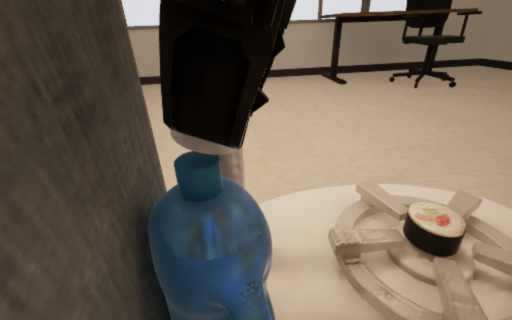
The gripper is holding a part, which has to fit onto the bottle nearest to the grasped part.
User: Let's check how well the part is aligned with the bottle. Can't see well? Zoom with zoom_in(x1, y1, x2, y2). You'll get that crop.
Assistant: zoom_in(150, 90, 250, 190)
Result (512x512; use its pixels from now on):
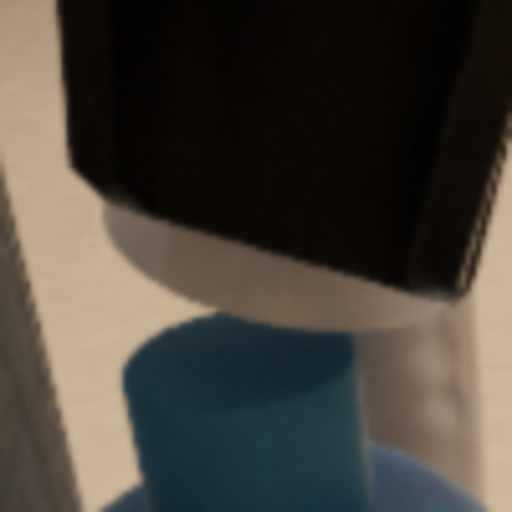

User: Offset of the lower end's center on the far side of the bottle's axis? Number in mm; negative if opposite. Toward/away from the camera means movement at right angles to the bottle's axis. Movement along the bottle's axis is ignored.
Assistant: 9.0

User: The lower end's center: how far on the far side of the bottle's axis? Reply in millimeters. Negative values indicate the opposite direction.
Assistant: 9.0

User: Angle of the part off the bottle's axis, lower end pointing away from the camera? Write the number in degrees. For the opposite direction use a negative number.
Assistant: 5

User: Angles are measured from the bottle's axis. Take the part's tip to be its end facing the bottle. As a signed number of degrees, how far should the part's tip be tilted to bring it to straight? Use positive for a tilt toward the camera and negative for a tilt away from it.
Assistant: +5°

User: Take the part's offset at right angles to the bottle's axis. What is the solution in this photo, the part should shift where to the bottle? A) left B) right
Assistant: A

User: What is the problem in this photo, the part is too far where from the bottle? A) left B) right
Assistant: B

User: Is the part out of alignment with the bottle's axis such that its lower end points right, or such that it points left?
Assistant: Left

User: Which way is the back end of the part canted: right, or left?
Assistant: It's canted right.
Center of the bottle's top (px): (239, 353)
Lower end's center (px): (288, 244)
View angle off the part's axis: 65 degrees
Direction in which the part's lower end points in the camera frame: [-0.25, 0.85, 0.46]
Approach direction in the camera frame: [0.03, 0.89, 0.46]
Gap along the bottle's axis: 3.7 mm
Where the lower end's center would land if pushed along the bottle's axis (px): (294, 291)
